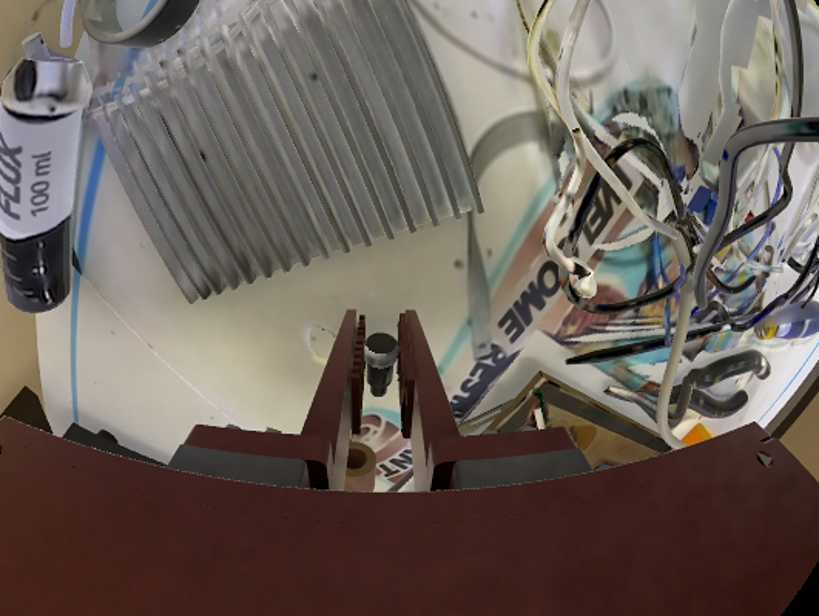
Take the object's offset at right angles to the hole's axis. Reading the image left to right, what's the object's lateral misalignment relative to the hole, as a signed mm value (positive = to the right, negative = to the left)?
+10 mm

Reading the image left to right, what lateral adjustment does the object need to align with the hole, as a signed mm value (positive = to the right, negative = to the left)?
-10 mm

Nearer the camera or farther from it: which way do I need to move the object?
Nearer the camera.

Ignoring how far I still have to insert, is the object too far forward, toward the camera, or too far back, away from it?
It's too far back.

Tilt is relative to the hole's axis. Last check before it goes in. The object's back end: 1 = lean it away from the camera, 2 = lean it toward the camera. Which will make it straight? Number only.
1
